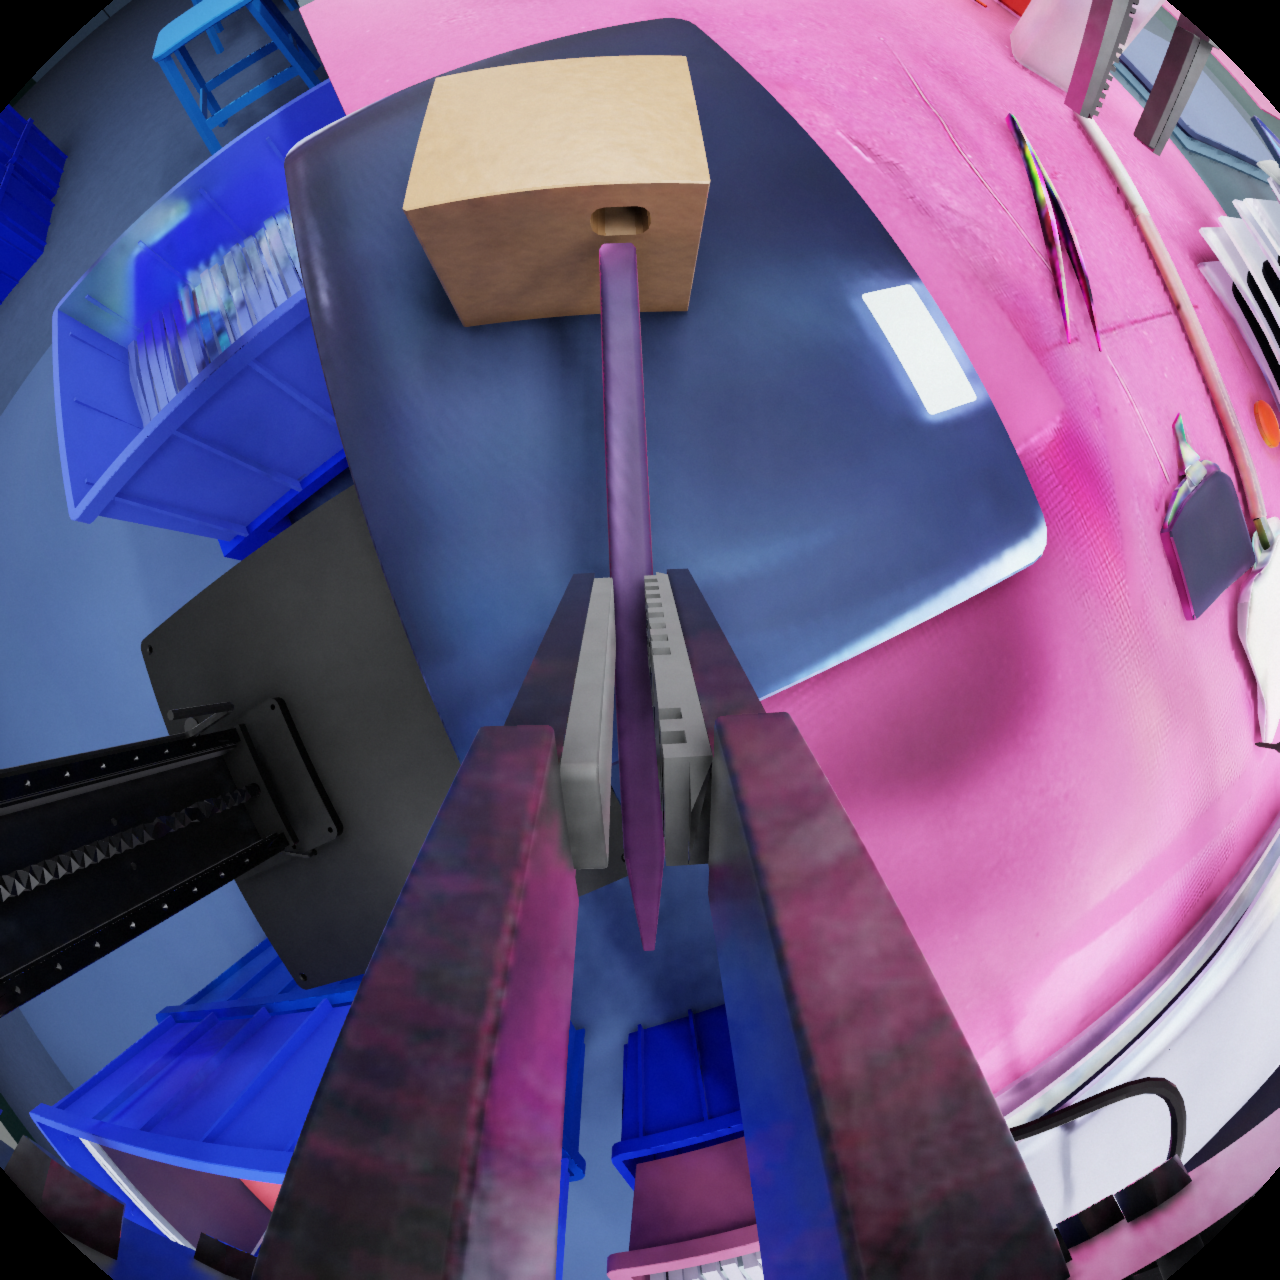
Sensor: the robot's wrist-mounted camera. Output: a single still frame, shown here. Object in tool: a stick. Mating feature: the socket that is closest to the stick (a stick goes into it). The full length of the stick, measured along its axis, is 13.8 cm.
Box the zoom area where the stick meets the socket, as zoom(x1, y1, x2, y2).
zoom(540, 170, 760, 390)
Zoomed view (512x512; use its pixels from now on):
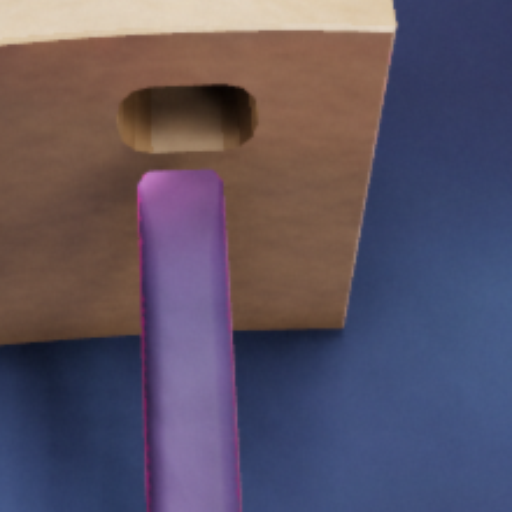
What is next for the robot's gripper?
Move the stick 2 mm toward the camera. Then slide it straight in.
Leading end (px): (180, 172)
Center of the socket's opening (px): (187, 119)
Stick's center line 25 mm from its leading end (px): (190, 412)
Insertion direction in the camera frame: [-0.05, -1.00, 0.01]
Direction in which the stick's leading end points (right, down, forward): [-0.05, -1.00, -0.02]
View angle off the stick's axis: 52°
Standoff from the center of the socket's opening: 5 mm
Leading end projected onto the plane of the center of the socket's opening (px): (178, 132)
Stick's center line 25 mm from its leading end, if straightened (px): (191, 407)
